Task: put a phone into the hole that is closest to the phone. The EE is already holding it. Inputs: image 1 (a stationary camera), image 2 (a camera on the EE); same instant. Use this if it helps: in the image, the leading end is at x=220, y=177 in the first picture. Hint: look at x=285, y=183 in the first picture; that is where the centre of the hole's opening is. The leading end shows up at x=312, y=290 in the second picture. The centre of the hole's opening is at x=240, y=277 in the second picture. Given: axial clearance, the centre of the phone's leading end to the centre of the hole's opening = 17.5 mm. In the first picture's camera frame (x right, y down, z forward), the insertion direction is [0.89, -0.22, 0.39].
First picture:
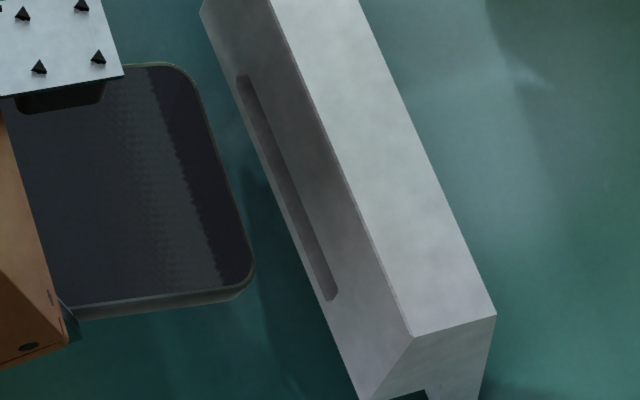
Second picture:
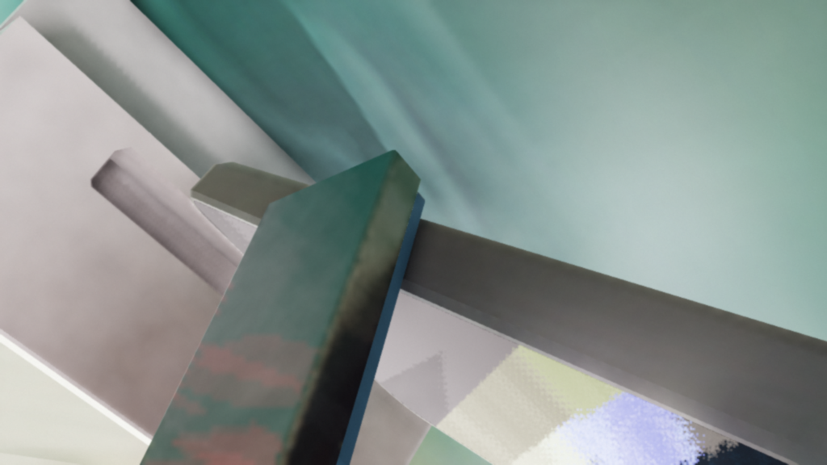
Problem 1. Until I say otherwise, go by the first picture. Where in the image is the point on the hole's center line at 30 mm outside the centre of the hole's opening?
x=196, y=205
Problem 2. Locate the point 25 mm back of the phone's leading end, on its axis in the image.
x=149, y=185
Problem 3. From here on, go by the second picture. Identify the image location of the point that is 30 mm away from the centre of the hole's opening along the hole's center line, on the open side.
x=302, y=283
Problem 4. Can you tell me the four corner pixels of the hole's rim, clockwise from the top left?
x=123, y=140, x=366, y=355, x=340, y=395, x=87, y=183
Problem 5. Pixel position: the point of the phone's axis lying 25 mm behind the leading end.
x=364, y=317
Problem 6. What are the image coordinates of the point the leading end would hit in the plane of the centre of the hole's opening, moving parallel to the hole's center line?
x=276, y=286
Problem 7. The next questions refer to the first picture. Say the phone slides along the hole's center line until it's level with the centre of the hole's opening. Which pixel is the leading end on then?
x=271, y=165
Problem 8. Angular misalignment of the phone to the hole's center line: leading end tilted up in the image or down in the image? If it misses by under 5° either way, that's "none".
down
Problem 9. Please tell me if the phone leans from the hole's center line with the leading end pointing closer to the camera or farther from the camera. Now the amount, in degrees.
8° farther
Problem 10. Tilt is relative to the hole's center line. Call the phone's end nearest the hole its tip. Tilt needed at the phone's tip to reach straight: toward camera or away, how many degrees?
Toward, 8°
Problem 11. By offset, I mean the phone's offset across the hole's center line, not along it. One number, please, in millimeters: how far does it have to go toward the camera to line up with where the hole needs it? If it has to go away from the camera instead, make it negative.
+7.2 mm
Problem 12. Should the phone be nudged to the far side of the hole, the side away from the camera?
No
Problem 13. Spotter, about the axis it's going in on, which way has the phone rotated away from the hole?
Clockwise
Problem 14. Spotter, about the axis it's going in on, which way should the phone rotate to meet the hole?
Counterclockwise
